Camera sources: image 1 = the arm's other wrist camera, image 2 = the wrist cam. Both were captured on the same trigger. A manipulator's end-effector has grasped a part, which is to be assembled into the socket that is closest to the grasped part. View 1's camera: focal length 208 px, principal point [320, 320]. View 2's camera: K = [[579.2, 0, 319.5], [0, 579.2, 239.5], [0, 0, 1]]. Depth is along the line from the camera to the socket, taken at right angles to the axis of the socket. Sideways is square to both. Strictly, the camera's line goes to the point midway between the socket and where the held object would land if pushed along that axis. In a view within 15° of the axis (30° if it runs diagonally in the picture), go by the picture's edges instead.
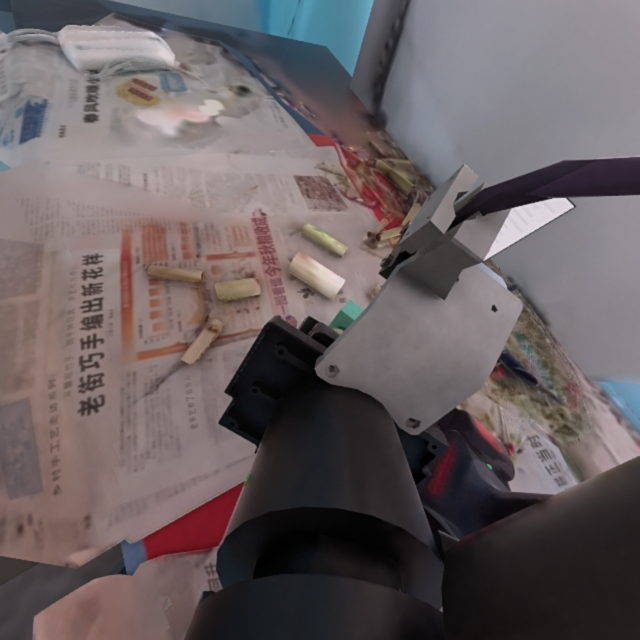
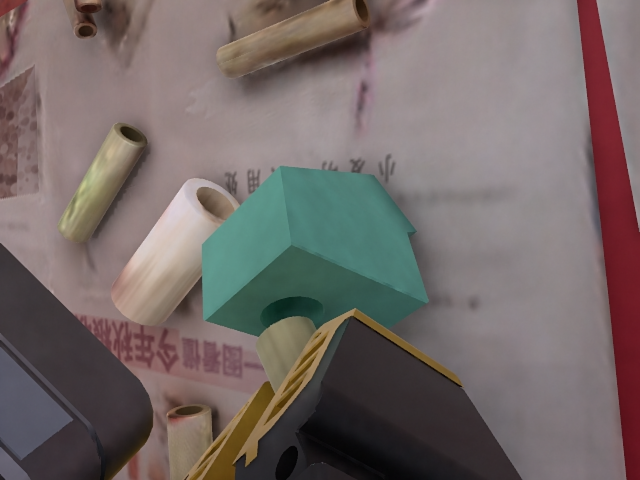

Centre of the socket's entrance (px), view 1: [341, 335]
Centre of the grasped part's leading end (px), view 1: [338, 335]
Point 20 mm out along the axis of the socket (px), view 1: [334, 346]
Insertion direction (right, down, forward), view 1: [0.40, -0.39, 0.83]
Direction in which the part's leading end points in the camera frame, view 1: [0.32, -0.63, 0.71]
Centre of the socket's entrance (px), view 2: [292, 315]
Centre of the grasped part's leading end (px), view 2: [284, 335]
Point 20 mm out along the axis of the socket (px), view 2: [300, 374]
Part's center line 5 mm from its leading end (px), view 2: [290, 348]
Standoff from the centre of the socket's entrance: 6.4 mm
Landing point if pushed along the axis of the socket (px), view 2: [282, 317]
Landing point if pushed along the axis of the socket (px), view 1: [340, 332]
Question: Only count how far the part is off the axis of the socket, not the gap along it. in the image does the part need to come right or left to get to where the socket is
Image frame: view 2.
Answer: right
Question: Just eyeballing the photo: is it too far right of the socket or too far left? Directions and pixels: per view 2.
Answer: It's too far left.
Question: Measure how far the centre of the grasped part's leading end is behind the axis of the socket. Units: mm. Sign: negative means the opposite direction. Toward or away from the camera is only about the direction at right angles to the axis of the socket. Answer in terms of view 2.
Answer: 0.6
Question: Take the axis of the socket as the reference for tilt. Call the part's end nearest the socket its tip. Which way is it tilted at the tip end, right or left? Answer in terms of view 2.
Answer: left
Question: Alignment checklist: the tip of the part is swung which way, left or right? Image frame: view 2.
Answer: left
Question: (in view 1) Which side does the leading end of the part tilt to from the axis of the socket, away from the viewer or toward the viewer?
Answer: Toward
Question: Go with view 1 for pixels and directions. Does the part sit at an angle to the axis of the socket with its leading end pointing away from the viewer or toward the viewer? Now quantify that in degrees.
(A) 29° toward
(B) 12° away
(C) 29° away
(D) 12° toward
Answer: D
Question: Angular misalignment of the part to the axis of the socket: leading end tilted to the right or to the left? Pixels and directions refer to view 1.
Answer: Left
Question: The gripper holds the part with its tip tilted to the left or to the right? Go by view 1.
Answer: The tip is tilted to the left.
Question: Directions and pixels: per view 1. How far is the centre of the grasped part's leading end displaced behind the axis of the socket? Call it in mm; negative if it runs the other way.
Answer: -2.1
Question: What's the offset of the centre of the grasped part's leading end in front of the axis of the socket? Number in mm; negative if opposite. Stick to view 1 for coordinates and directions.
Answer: 2.1
